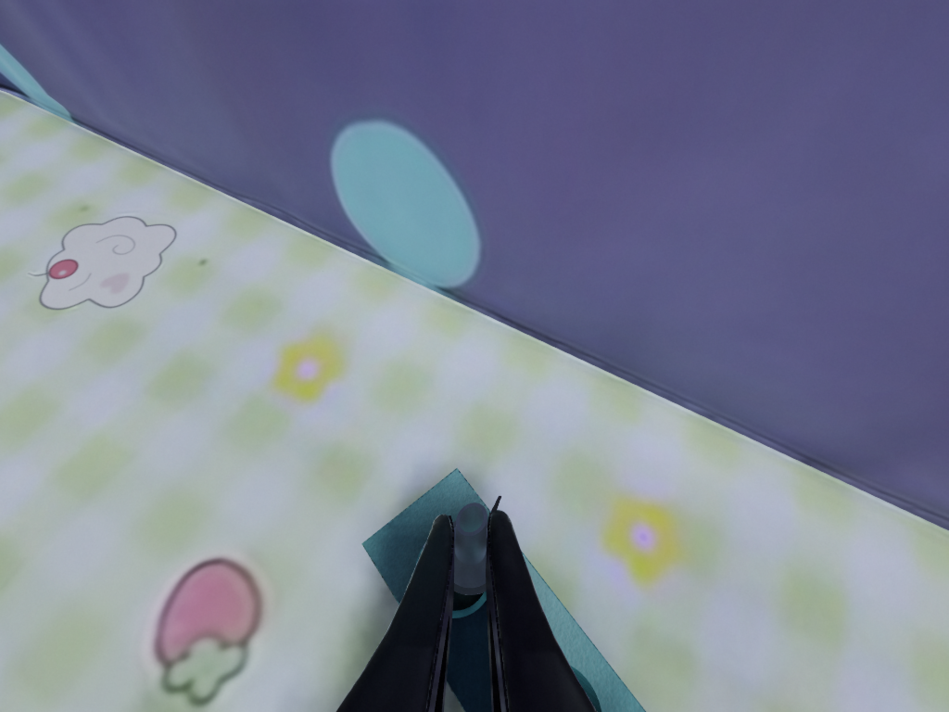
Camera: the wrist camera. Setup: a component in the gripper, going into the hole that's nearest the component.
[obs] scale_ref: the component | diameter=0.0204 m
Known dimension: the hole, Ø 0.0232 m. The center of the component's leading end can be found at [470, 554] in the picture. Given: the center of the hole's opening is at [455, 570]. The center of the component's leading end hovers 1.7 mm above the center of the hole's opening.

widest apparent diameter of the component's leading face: 77 px
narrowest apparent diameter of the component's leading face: 69 px
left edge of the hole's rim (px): [414, 570]
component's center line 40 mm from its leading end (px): [471, 525]
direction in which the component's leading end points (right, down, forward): [-0.01, 0.57, 0.82]
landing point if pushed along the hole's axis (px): [470, 554]
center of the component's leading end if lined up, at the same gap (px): [454, 570]
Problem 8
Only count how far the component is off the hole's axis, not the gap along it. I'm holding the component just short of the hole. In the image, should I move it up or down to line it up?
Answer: down
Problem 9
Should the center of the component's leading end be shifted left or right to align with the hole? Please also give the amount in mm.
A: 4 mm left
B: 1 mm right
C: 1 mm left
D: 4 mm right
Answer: A
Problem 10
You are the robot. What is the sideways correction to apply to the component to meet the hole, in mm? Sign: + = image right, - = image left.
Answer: -4 mm
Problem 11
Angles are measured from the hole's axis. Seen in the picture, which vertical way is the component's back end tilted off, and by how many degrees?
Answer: Up, 5°
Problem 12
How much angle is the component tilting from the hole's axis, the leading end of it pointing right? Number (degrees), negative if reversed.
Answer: 1
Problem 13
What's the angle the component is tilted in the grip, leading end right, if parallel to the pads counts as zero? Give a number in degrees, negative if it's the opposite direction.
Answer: -1
